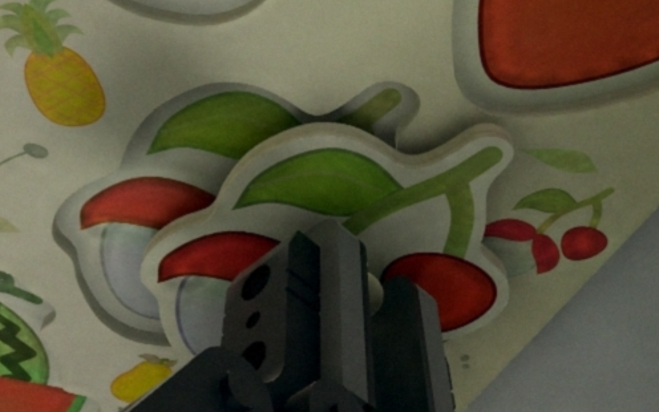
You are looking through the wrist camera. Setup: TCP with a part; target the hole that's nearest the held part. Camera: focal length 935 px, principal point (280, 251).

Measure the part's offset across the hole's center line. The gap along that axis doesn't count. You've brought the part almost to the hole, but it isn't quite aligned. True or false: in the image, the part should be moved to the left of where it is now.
True
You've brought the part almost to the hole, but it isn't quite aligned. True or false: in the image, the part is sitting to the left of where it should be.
False
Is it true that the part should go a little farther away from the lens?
No
